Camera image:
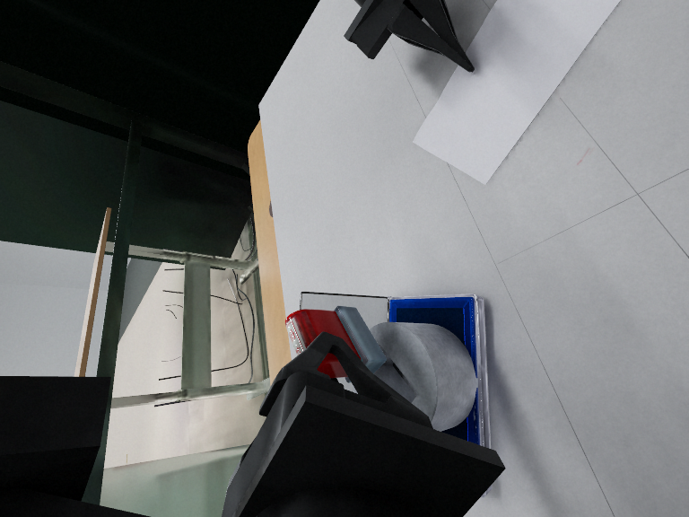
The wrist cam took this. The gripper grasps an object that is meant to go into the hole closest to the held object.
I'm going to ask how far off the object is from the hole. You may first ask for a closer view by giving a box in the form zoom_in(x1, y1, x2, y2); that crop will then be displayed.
zoom_in(200, 220, 470, 490)
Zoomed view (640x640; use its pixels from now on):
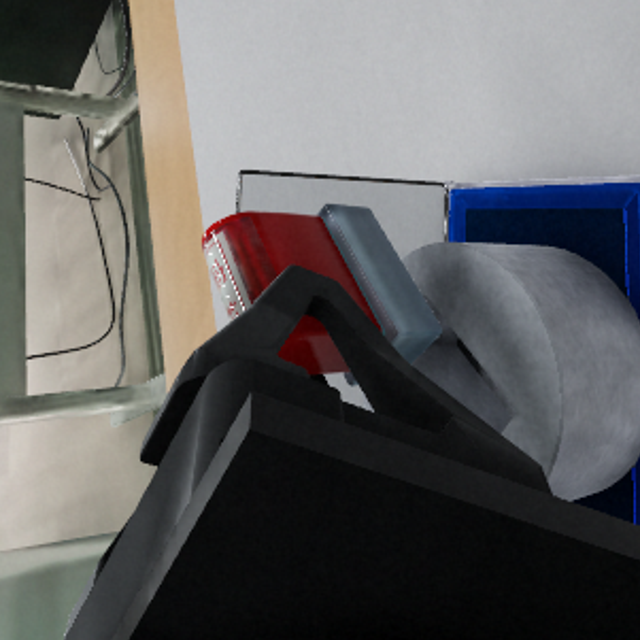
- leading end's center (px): [381, 290]
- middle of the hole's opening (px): [447, 377]
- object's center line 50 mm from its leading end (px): [240, 290]
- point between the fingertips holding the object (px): [298, 310]
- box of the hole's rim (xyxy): [389, 293, 517, 471]
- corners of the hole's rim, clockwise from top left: [424, 293], [517, 412], [472, 471], [389, 348]
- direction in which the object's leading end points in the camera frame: [0.73, 0.17, 0.66]
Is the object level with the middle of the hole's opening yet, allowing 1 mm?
no
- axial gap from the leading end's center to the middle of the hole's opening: 24.8 mm
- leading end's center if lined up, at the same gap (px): [388, 385]
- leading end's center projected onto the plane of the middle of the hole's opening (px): [439, 289]
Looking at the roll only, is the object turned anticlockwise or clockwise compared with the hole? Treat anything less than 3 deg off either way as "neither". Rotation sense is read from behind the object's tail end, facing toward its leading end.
clockwise
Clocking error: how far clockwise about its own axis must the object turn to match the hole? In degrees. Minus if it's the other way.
-8
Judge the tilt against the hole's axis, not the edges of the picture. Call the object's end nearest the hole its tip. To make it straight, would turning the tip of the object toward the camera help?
Yes
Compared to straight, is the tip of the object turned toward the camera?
No
